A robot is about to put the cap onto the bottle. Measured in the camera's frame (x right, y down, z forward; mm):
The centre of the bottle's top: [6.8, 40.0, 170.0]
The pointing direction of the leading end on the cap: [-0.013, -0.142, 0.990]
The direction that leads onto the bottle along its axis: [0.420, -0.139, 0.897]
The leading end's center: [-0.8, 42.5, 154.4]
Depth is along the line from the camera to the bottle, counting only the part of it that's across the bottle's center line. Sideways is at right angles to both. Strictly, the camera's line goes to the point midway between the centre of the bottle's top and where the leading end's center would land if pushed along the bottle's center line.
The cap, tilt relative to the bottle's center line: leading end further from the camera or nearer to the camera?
Further
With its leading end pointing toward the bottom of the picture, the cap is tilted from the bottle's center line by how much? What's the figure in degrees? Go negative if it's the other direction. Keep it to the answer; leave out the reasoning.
-18
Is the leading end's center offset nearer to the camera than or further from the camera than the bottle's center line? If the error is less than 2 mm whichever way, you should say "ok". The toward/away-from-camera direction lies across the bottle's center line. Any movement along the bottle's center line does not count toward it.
ok
